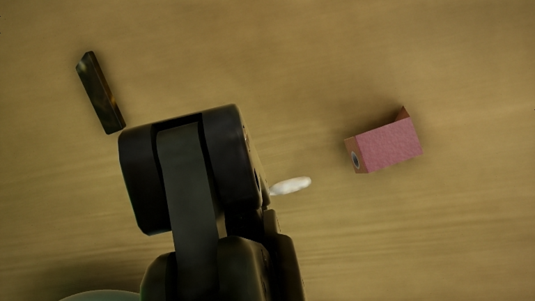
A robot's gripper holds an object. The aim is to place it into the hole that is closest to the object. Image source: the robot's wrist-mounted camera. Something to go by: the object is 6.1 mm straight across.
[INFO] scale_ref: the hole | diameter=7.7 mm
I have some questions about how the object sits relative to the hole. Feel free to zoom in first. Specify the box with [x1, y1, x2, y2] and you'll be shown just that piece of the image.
[250, 90, 400, 240]
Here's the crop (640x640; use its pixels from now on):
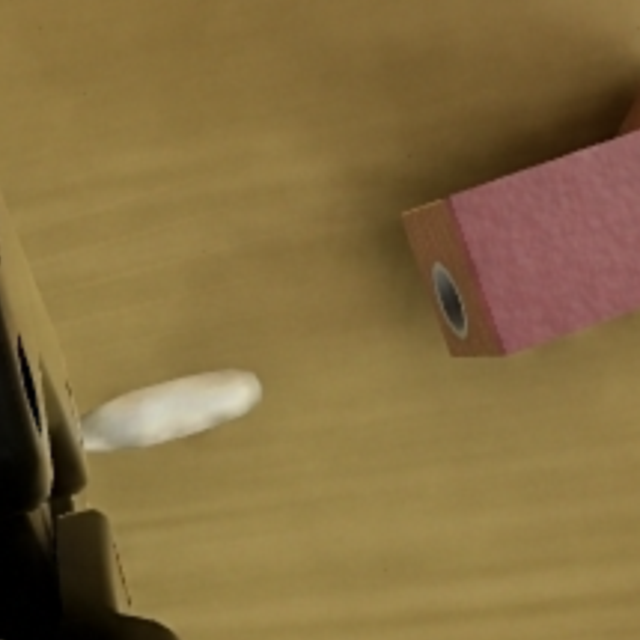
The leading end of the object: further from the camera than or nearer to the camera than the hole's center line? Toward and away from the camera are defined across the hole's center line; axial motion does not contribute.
nearer
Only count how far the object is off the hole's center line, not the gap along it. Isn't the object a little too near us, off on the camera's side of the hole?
Yes
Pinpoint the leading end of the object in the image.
(260, 384)
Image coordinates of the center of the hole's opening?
(449, 300)
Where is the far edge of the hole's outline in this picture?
(441, 303)
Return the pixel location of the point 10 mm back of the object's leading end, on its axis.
(173, 409)
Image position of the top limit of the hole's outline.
(438, 268)
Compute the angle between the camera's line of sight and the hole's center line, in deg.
75
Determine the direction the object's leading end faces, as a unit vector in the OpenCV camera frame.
[0.96, -0.27, 0.05]
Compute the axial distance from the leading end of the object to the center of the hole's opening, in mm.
25.5
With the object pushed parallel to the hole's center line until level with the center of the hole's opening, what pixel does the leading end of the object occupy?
(477, 308)
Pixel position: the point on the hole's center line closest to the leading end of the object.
(243, 373)
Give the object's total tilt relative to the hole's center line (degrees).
4
